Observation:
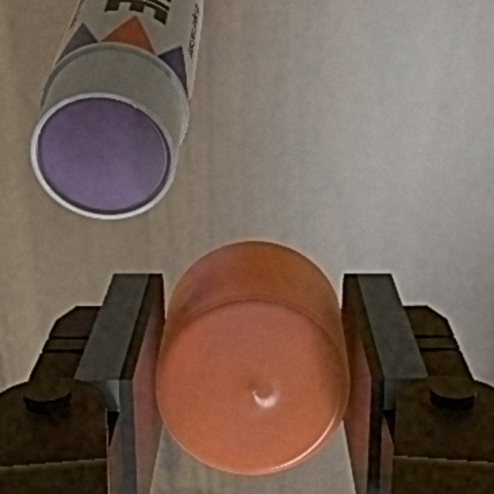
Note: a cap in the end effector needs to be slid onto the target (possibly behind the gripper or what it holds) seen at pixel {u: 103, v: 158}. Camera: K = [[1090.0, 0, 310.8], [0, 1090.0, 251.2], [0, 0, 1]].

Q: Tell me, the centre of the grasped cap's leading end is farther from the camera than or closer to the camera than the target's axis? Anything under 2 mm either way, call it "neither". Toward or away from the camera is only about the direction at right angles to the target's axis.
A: farther
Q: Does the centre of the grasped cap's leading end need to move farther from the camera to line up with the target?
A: no
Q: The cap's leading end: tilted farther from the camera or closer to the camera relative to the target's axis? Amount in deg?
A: 17 degrees farther
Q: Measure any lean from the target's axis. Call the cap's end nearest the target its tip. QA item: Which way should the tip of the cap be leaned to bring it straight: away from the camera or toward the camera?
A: The tip should be leaned 17° toward the camera.
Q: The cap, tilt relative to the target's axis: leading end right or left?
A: right
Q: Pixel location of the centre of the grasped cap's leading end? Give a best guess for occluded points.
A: (254, 324)
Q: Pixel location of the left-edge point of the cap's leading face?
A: (167, 312)
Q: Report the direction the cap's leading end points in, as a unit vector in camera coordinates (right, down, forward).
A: [-0.04, -0.29, 0.96]
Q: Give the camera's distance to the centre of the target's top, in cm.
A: 19.1 cm
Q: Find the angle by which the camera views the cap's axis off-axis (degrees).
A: 21
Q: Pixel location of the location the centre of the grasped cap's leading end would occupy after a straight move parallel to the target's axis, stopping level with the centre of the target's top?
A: (256, 219)
